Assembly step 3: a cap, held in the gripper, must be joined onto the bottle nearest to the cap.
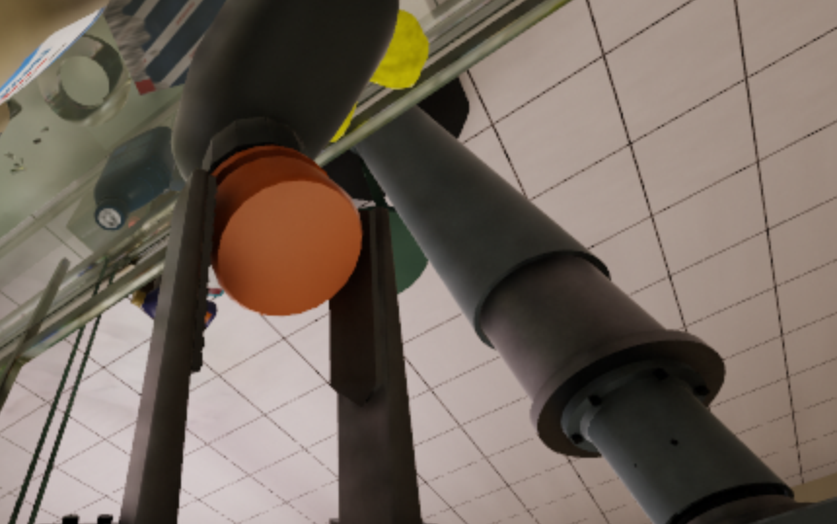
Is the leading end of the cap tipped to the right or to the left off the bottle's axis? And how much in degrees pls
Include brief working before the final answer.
Leading end at [265, 215]
20 mm back along its center line: [283, 240]
If it were straight, that would be at [271, 250]
The difference has a component of 13.2 px to the right
At about 3.51 px/mm, that's 13.2 / 3.51 = 3.8 mm
Its tail end leans asin(3.8 / 20) = 11° that way, so its leading end points to the left
=> Left, 11°

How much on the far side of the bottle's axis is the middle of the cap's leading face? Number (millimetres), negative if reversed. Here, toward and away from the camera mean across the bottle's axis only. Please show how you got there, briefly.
Leading end at [265, 215], bottle at [260, 199]
Gap along the axis ≈ 5.3 mm
Pushed straight on, it lands at [264, 208]
Its miss has a component of 9.0 px further from the camera
Scale that way ≈ 2.68 px/mm
Offset = 9.0 / 2.68 = 3.4 mm
=> 3.4

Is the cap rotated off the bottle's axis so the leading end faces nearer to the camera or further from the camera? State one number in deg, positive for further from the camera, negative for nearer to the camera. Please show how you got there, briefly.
Leading end at [265, 215]
20 mm back along its center line: [283, 240]
If it were straight, that would be at [271, 250]
The difference has a component of 6.8 px nearer to the camera
At about 2.92 px/mm, that's 6.8 / 2.92 = 2.3 mm
Its tail end leans asin(2.3 / 20) = 7° that way, so its leading end points further from the camera
=> 7

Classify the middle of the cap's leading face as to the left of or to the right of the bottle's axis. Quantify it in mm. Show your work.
Leading end at [265, 215], bottle at [260, 199]
Gap along the axis ≈ 5.3 mm
Pushed straight on, it lands at [264, 208]
Its miss has a component of 3.2 px to the right
Scale that way ≈ 3.03 px/mm
Offset = 3.2 / 3.03 = 1.1 mm
=> Right, 1.1 mm

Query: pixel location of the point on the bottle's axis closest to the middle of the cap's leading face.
[261, 207]
